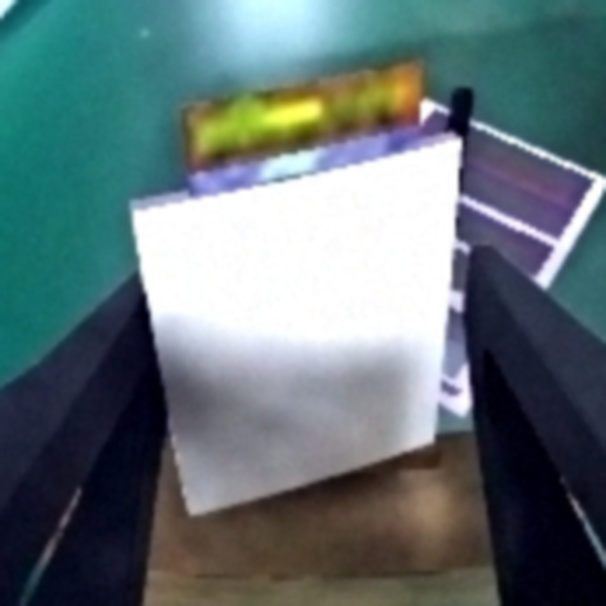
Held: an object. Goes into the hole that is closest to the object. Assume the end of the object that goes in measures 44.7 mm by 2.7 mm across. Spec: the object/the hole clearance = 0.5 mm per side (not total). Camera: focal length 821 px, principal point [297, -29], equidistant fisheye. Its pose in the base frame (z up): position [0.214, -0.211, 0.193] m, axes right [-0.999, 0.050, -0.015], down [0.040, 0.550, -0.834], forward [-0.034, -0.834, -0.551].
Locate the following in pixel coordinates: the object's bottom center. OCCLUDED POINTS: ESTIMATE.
[314, 476]

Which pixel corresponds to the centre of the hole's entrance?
[319, 465]

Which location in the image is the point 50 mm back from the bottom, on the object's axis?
[309, 255]

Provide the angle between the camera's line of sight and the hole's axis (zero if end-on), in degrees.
22.1°

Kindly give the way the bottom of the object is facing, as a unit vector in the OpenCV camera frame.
[0.02, 0.95, 0.31]

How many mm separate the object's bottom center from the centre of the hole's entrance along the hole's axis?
8.2 mm

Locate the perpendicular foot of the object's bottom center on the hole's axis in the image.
[319, 448]

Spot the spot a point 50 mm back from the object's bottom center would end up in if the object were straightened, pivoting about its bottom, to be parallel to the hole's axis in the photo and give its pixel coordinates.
[314, 331]

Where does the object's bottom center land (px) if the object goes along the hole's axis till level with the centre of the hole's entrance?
[313, 492]

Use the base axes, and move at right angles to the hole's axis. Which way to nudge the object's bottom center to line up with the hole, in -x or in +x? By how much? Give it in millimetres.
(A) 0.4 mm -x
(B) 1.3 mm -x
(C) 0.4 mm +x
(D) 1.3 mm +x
B

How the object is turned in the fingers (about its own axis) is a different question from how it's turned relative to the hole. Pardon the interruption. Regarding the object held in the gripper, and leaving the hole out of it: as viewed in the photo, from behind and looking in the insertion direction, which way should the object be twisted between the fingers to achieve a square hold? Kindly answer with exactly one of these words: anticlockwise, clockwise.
clockwise

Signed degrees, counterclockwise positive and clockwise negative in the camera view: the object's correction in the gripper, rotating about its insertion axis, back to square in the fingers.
-21.2°

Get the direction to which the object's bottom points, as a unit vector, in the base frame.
[0.00, 0.27, -0.96]

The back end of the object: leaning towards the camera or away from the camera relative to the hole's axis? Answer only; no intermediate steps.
Away

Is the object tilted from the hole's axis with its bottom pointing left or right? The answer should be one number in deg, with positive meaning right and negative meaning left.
0.9

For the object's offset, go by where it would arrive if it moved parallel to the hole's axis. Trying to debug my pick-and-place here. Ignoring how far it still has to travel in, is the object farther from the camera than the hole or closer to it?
Closer

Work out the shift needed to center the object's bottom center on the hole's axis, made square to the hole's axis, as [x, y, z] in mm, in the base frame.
[-1.3, -5.5, 0.0]

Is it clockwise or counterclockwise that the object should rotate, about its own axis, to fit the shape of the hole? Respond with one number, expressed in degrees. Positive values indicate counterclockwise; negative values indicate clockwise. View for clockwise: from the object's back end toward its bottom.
-20.4

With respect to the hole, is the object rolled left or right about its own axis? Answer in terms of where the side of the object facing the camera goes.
Right

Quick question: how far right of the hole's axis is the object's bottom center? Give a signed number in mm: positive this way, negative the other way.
-0.9
